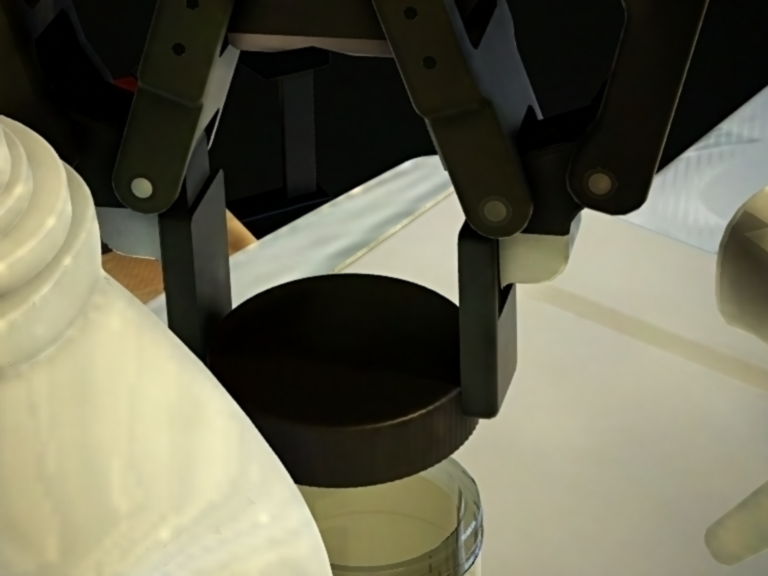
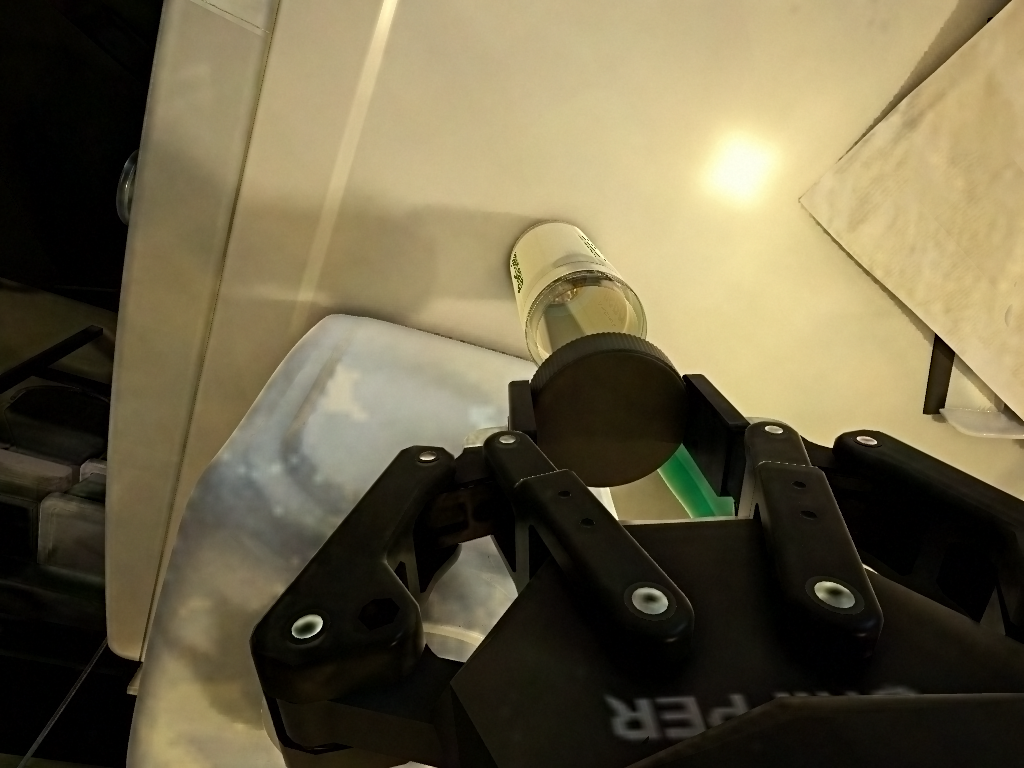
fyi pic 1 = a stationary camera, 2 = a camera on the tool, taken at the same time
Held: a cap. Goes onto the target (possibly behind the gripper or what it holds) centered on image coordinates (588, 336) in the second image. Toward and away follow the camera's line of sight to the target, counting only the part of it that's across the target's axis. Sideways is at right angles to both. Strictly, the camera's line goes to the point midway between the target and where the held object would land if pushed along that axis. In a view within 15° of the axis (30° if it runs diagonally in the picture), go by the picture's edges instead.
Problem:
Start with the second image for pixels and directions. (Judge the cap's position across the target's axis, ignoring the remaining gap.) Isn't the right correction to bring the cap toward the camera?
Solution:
Yes

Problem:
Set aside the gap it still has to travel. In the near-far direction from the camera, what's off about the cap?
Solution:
It's too far from the camera.

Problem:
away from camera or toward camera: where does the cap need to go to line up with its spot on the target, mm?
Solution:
toward camera, 10 mm

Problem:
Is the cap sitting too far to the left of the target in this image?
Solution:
Yes

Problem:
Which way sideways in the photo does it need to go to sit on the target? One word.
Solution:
right
